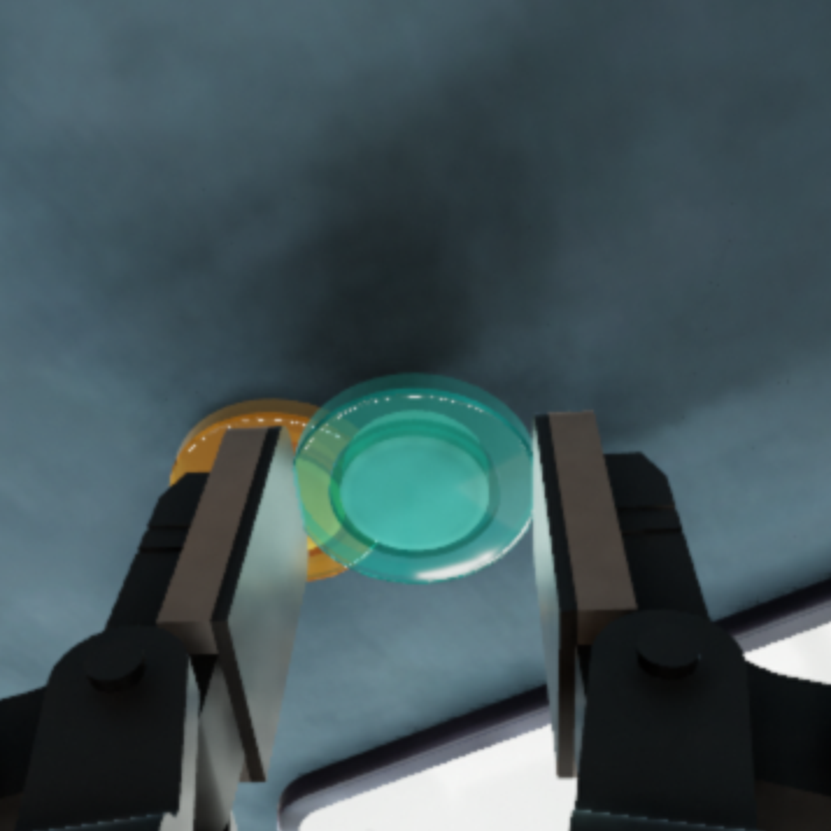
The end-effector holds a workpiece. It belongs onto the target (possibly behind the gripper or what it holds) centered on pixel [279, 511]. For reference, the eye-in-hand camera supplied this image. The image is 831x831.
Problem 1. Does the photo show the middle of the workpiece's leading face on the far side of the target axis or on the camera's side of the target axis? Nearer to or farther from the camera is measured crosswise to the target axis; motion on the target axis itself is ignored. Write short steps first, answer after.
Leading end at [415, 468], target at [279, 511]
Gap along the axis ≈ 4.0 mm
Pushed straight on, it lands at [416, 448]
Its miss has a component of 77.2 px towards the camera
Scale that way ≈ 5.74 px/mm
Offset = 77.2 / 5.74 = 13.4 mm
Answer: Camera's side
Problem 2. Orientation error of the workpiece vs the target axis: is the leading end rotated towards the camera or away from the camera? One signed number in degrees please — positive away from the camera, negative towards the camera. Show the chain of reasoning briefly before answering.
Leading end at [415, 468]
10 mm back along its center line: [413, 521]
If it were straight, that would be at [413, 522]
The difference has a component of 1.2 px towards the camera
At about 6.23 px/mm, that's 1.2 / 6.23 = 0.2 mm
Its rear end leans asin(0.2 / 10) = 1° that way, so its leading end points away from the camera
Answer: 1
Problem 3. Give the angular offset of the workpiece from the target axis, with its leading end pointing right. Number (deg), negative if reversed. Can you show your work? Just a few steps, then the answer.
Leading end at [415, 468]
10 mm back along its center line: [413, 521]
If it were straight, that would be at [413, 522]
The difference has a component of 0.1 px left
At about 8.42 px/mm, that's 0.1 / 8.42 = 0.0 mm
Its rear end leans asin(0.0 / 10) = 0° that way
Answer: 0
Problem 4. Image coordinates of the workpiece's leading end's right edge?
[534, 481]
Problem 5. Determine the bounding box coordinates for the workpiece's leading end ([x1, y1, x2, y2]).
[295, 366, 536, 555]
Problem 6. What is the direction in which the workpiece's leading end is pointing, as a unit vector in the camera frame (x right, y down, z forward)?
[0.05, -0.68, 0.73]
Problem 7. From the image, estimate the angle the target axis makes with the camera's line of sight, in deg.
43
